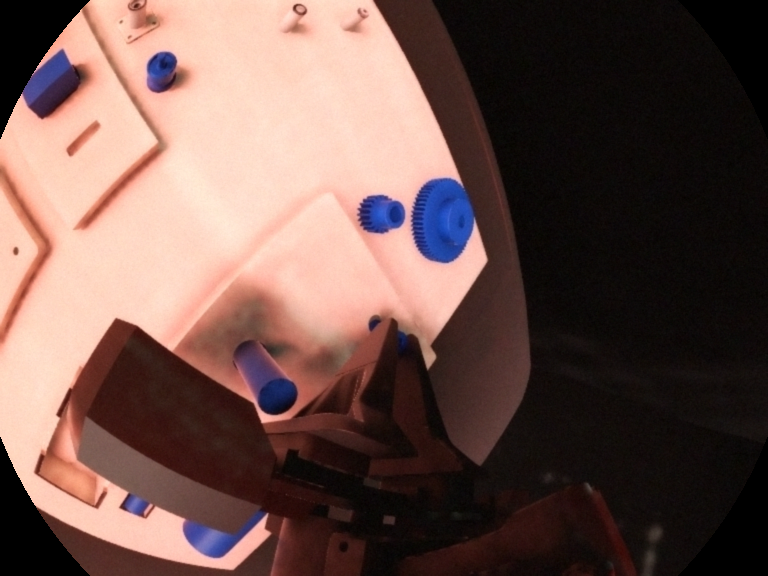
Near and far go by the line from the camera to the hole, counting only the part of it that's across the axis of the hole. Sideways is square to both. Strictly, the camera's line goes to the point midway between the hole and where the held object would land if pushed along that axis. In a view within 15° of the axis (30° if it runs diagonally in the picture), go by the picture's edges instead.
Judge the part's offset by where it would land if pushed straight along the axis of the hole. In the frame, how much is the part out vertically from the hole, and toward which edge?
1.9 mm, toward the bottom edge

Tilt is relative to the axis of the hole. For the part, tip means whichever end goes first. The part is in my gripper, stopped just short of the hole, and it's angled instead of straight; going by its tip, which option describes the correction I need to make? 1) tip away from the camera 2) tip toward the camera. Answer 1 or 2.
2
